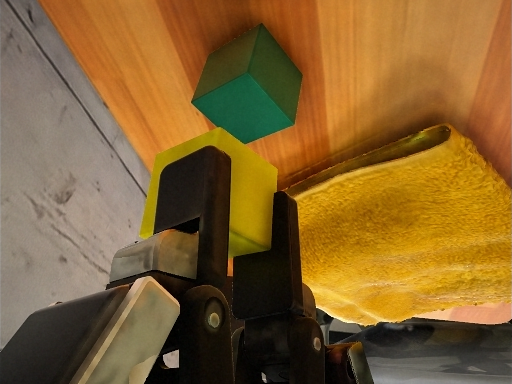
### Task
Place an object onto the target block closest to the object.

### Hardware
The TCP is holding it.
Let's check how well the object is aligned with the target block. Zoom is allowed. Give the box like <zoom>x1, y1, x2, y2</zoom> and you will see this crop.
<zoom>90, 10, 350, 270</zoom>
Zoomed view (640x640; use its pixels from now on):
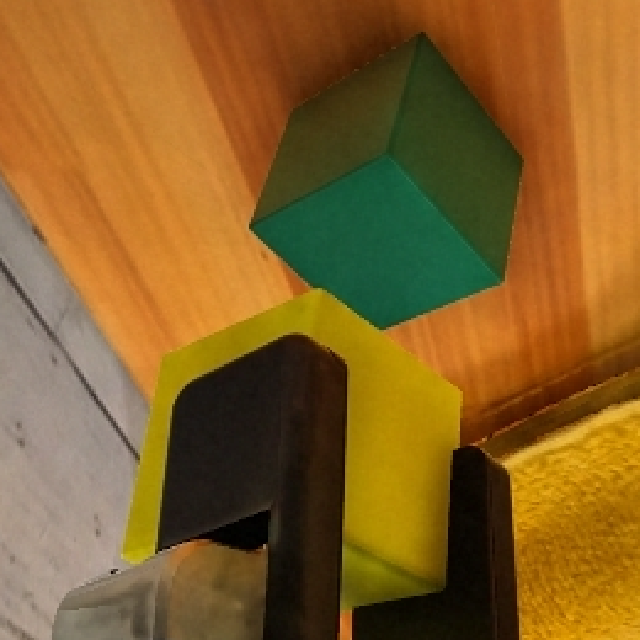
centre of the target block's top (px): (375, 257)
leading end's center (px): (313, 372)
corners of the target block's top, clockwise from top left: (244, 228), (388, 153), (506, 285), (364, 340)
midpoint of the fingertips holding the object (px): (364, 421)
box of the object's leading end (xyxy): [159, 283, 464, 440]
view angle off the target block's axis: 47 deg
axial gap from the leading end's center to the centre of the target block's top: 28.3 mm
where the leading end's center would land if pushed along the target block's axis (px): (356, 225)
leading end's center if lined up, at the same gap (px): (336, 402)
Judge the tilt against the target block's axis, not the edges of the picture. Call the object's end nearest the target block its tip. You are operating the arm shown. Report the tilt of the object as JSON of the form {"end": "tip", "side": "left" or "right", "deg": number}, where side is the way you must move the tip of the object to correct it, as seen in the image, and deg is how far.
{"end": "tip", "side": "right", "deg": 7}
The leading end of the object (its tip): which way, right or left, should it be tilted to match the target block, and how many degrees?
Right, 7°
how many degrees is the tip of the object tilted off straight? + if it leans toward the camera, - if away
+5°
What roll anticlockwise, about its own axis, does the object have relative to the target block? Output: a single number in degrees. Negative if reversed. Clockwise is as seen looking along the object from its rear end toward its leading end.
-1
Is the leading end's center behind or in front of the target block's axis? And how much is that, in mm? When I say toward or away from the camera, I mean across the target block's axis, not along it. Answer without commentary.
in front, 5.4 mm
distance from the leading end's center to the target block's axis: 6.8 mm
